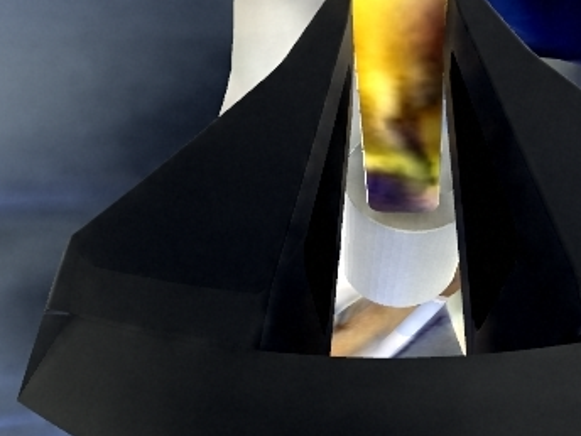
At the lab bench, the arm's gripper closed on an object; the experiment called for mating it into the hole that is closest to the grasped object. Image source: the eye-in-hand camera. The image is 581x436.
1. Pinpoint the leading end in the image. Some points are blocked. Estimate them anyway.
(403, 193)

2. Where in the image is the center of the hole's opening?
(413, 175)

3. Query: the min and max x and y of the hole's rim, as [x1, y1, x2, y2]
[373, 149, 454, 201]

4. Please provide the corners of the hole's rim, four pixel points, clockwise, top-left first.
(373, 158), (440, 149), (454, 191), (383, 201)

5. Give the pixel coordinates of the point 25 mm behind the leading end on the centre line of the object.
(402, 136)

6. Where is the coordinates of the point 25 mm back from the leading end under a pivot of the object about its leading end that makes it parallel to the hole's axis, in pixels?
(412, 135)

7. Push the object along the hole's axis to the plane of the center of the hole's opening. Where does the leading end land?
(402, 203)

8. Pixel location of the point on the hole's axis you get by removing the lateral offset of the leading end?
(414, 164)

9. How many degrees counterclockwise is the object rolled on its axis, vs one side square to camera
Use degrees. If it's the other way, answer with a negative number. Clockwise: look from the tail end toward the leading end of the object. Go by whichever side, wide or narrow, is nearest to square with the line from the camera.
-2.5

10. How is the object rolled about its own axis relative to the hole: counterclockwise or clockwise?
Clockwise

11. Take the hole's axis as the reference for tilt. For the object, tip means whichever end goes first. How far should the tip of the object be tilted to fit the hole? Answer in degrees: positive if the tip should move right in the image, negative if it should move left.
-5.1°

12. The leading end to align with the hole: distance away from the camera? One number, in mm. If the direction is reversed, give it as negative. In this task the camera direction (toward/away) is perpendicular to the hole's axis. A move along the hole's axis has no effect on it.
10.4

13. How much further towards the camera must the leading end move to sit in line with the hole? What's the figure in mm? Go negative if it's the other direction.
-10.4

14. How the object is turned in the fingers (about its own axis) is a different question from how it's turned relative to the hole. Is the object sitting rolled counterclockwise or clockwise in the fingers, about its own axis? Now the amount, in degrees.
2.8° clockwise
